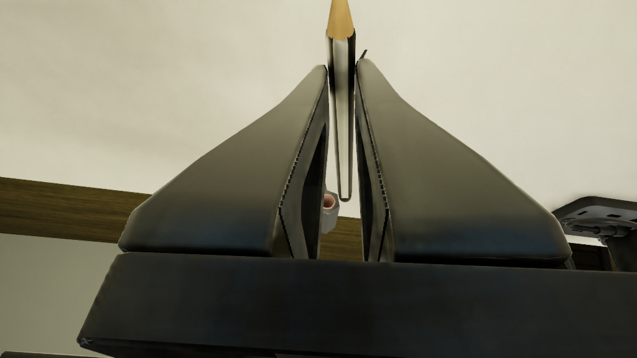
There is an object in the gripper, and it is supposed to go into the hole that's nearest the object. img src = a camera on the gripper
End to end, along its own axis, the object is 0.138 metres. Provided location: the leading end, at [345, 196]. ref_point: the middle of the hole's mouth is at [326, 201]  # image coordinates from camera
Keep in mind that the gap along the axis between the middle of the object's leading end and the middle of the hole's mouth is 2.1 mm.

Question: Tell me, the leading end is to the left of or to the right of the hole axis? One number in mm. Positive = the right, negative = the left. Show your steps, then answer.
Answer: Leading end at [345, 196], hole at [326, 201]
Gap along the axis ≈ 2.1 mm
Pushed straight in, it lands at [344, 198]
Its miss has a component of 17.0 px to the right
Scale that way ≈ 1.69 px/mm
Offset = 17.0 / 1.69 = 10.1 mm
Answer: 10.1
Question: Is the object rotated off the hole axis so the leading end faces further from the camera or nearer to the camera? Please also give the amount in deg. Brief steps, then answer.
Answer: If it were straight, the object would be seen about 28° from end-on
It's seen about 21° from end-on
Its tail end leans 28 - 21 = 7° nearer to the camera, so its leading end points further from the camera
Answer: 7 deg further
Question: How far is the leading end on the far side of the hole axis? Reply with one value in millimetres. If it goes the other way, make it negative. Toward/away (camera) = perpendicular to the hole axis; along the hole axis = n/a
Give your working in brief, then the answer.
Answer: Leading end at [345, 196], hole at [326, 201]
Gap along the axis ≈ 2.1 mm
Pushed straight in, it lands at [344, 198]
Its miss has a component of 6.4 px further from the camera
Scale that way ≈ 1.51 px/mm
Offset = 6.4 / 1.51 = 4.2 mm
Answer: 4.2
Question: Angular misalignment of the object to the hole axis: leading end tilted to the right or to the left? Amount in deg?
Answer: 6 deg right
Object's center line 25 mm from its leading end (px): [344, 179]
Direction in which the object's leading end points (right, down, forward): [0.08, 0.40, 0.91]
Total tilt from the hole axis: 9 deg
